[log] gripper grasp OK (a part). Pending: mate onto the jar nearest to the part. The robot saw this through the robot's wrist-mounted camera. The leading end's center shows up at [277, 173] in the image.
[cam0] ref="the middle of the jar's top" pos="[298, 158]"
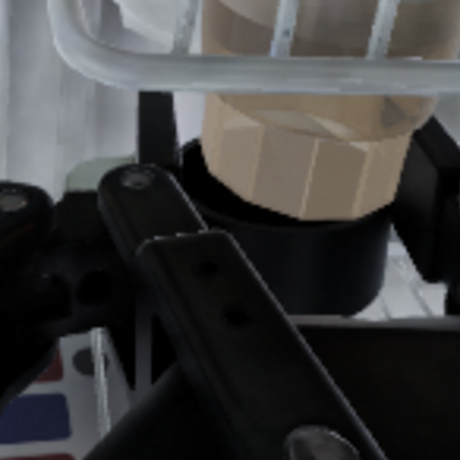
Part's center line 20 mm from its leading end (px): [272, 261]
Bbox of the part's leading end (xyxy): [164, 125, 394, 234]
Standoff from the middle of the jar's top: 4 mm
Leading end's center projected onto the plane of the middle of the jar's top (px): [281, 155]
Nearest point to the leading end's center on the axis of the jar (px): [294, 176]
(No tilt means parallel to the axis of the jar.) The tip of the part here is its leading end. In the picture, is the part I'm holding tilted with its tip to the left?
Yes
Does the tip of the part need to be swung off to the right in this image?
Yes.
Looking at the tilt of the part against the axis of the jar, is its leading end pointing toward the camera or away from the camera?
Away
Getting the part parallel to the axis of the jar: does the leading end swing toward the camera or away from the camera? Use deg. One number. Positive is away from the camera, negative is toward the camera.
-6
